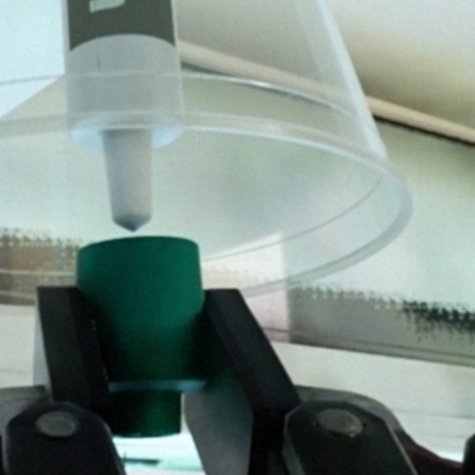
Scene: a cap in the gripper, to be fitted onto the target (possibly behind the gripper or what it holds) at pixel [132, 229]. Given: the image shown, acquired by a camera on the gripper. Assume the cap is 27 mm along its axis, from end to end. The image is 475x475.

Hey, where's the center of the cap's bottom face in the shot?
[136, 247]
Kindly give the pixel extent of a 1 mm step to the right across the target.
6.8
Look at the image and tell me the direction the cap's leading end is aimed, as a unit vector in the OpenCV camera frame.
[-0.01, -0.95, 0.31]
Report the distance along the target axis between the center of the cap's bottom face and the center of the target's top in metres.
0.002 m
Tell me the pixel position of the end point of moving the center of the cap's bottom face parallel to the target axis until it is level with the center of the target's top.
[135, 232]
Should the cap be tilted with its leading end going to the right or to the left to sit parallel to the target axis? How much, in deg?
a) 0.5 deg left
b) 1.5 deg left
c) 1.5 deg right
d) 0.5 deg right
b
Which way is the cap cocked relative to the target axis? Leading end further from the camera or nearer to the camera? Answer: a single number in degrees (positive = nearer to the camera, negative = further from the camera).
3.9
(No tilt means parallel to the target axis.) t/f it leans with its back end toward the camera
false
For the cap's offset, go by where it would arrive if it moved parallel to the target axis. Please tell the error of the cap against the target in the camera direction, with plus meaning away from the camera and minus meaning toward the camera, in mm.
+2 mm
